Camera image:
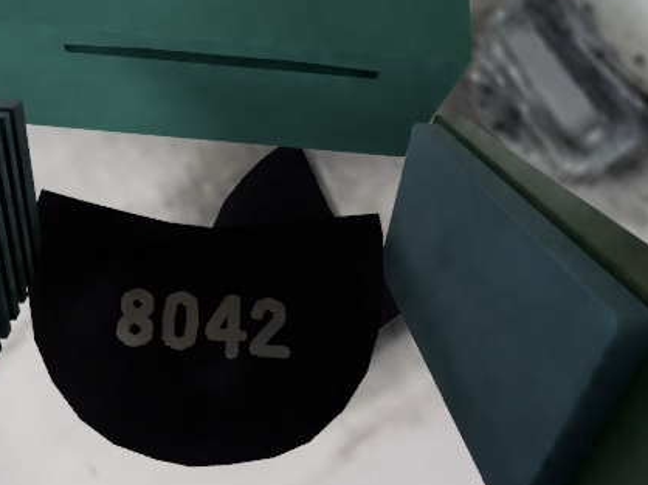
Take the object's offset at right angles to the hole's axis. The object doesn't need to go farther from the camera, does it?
Yes, it does.
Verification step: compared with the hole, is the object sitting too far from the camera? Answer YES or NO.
NO
